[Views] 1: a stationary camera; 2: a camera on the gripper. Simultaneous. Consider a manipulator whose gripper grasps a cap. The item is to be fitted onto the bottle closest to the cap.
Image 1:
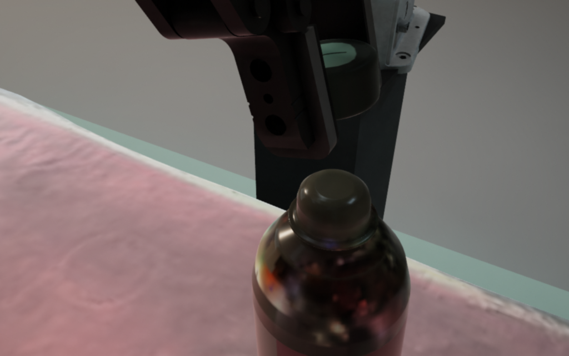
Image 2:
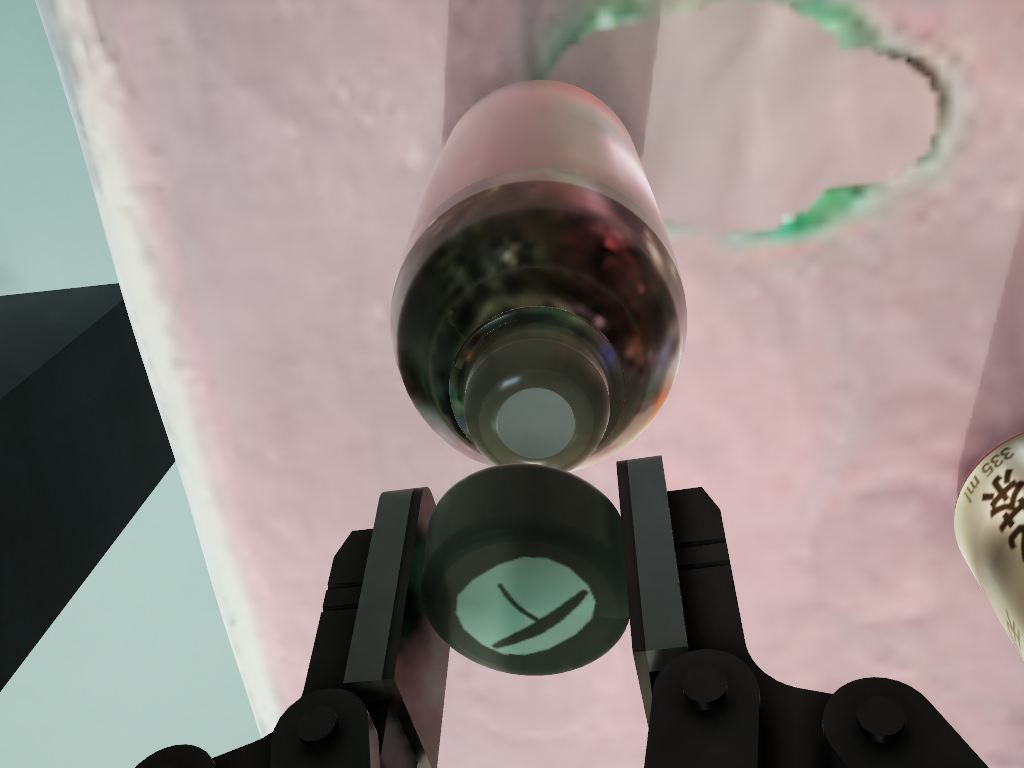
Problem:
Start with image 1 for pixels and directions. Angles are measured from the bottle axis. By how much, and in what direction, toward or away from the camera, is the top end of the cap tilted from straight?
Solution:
5° away from the camera
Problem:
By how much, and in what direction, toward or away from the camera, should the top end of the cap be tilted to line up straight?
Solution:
5° toward the camera
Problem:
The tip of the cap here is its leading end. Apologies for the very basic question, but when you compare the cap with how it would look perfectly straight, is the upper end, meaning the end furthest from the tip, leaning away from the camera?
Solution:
Yes
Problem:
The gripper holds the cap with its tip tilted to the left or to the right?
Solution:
The tip is tilted to the right.
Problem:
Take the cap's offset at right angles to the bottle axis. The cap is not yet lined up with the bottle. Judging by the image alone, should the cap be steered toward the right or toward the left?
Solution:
Toward the right
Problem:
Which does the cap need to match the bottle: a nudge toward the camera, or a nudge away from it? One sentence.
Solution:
It needs a nudge toward the camera.
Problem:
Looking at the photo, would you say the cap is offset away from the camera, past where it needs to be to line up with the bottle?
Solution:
Yes
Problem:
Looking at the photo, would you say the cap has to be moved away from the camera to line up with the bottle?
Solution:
No
